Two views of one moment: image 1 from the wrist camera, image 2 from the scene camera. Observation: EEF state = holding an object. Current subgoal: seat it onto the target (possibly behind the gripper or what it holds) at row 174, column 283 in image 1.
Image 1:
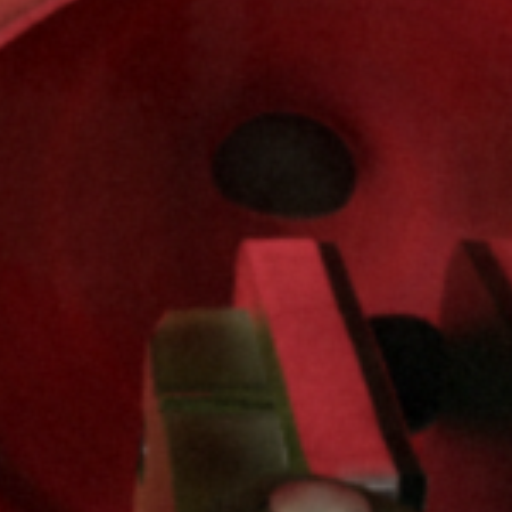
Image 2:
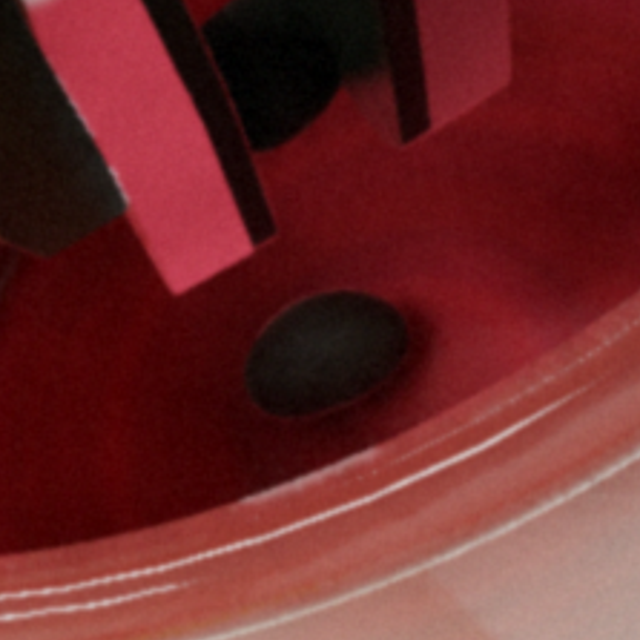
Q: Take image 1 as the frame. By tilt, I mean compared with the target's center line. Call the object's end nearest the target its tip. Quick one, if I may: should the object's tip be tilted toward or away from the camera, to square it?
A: Away

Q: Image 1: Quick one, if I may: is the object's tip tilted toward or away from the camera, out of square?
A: Toward

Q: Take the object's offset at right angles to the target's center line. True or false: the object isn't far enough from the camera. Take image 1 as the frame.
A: False

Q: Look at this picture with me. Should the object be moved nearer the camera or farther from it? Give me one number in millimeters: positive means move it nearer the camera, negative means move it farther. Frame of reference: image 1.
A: +4 mm
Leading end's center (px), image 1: (381, 362)
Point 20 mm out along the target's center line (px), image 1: (298, 252)
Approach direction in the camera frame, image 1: [0.05, -0.38, 0.92]
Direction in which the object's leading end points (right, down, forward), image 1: [0.04, -0.46, 0.89]
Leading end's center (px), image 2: (264, 85)
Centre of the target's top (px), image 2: (308, 334)
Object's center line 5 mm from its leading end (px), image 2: (245, 45)
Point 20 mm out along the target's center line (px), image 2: (231, 210)
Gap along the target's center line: 34 mm
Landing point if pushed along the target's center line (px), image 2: (391, 326)
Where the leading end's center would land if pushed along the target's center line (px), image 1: (343, 212)
